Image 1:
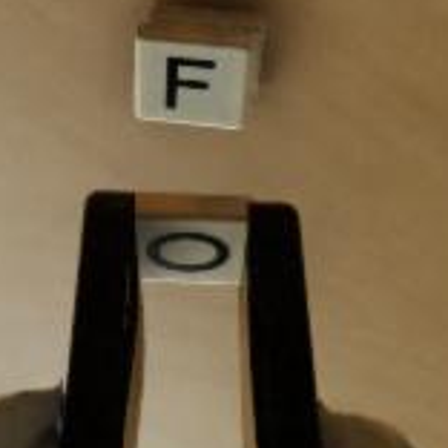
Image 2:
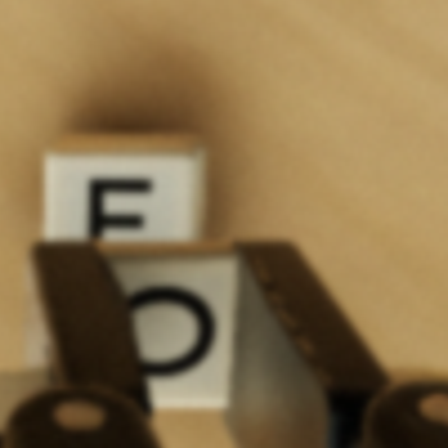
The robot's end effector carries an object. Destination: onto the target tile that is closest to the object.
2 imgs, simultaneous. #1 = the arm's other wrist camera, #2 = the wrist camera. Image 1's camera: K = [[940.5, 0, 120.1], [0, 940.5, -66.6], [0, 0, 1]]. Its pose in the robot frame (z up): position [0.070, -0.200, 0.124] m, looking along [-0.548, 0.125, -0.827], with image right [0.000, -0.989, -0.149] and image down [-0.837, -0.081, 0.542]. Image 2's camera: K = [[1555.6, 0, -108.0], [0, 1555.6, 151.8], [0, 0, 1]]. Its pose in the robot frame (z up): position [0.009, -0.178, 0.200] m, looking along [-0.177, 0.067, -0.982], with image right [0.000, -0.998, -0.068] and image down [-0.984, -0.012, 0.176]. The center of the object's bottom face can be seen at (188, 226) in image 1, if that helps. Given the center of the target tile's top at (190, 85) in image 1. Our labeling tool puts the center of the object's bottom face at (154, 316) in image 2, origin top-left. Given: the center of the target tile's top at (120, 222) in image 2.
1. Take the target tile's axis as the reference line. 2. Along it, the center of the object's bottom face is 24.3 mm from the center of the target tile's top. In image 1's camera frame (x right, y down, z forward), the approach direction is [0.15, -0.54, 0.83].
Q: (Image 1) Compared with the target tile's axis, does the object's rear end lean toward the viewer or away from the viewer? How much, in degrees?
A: away, 9°
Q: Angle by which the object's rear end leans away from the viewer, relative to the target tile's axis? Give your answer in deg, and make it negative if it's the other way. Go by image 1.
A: 9
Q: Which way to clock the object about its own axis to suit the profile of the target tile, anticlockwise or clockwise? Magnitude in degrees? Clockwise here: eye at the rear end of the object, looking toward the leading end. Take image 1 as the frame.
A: 0°
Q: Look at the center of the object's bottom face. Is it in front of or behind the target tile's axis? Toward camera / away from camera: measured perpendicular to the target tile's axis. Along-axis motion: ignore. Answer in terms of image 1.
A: behind
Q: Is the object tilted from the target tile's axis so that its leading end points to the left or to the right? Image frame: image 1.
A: left
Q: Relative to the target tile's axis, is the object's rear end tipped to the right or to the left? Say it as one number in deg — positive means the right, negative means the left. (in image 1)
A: 6
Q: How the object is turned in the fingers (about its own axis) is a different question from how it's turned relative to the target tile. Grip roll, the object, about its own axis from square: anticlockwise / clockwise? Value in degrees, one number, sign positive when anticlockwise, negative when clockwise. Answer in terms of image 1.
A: 0
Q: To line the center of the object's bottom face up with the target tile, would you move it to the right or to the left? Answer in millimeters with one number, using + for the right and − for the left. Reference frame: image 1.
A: -2.2
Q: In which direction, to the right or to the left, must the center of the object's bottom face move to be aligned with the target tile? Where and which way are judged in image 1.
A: left
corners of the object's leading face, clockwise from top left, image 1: (122, 187), (259, 193), (248, 262), (123, 256)
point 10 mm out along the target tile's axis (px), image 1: (185, 128)
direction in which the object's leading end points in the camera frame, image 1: [0.06, -0.67, 0.74]
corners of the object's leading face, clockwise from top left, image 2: (72, 238), (245, 236), (232, 391), (65, 393)
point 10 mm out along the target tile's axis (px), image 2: (126, 241)
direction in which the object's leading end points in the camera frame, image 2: [-0.02, -0.33, 0.94]
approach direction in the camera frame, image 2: [0.07, -0.18, 0.98]
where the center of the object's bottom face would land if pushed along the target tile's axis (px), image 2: (135, 262)
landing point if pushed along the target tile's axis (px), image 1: (201, 108)
